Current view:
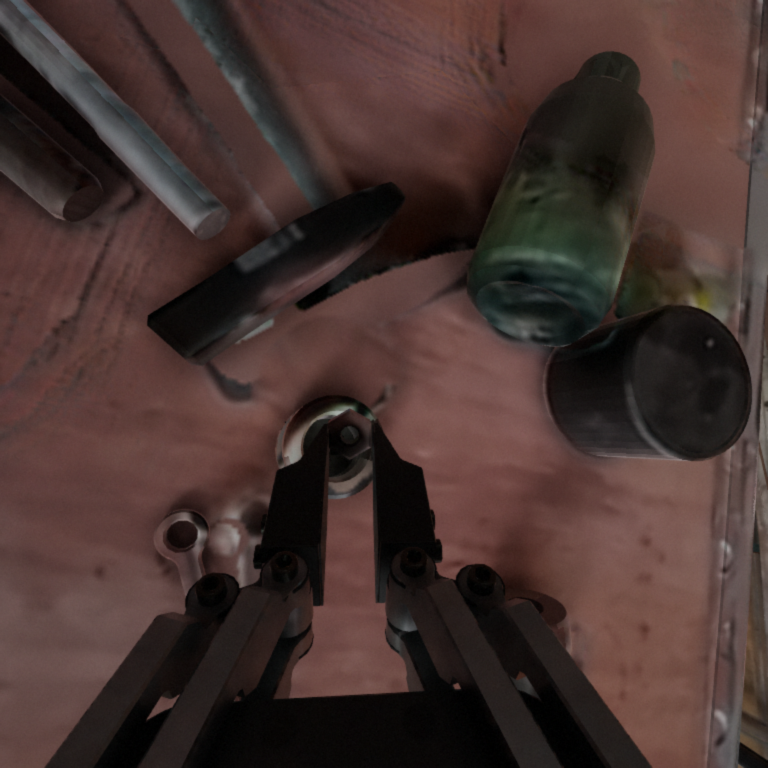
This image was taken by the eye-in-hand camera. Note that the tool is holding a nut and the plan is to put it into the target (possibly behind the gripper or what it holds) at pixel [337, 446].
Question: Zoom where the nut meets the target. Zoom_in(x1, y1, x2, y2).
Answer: zoom_in(280, 360, 430, 510)
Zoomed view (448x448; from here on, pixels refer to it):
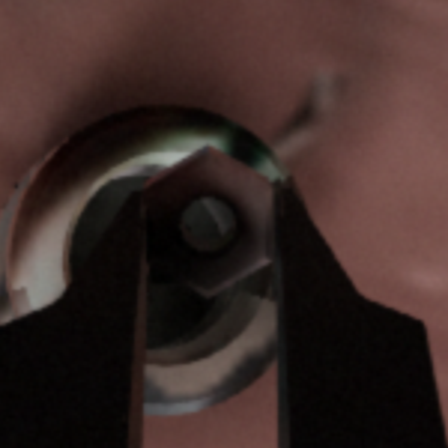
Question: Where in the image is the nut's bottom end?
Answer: [208, 212]
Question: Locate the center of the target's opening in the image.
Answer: [170, 257]
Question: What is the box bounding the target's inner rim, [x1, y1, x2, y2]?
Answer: [65, 154, 270, 363]
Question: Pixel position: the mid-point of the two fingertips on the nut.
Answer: [208, 188]
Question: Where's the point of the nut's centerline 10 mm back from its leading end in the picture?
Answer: [208, 225]
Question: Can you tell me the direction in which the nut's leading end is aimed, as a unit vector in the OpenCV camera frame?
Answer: [-0.07, -0.03, 1.00]
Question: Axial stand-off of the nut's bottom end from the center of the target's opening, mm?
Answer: Hard to tell from nearly end-on: probably 9 to 26 mm. A side view would help.
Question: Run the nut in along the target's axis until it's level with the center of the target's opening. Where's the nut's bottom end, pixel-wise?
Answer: [189, 214]
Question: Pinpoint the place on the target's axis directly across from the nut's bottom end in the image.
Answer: [188, 259]
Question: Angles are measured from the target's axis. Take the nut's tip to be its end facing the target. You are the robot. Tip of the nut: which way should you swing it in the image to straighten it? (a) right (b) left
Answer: b
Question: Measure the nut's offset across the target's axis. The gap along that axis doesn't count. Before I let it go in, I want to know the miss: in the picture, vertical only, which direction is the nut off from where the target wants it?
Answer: Up
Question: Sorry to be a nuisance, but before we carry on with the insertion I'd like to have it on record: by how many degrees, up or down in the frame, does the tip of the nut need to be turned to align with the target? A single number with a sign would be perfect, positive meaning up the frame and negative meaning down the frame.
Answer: -9.1°
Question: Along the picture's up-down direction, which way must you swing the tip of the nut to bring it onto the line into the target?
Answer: Downward
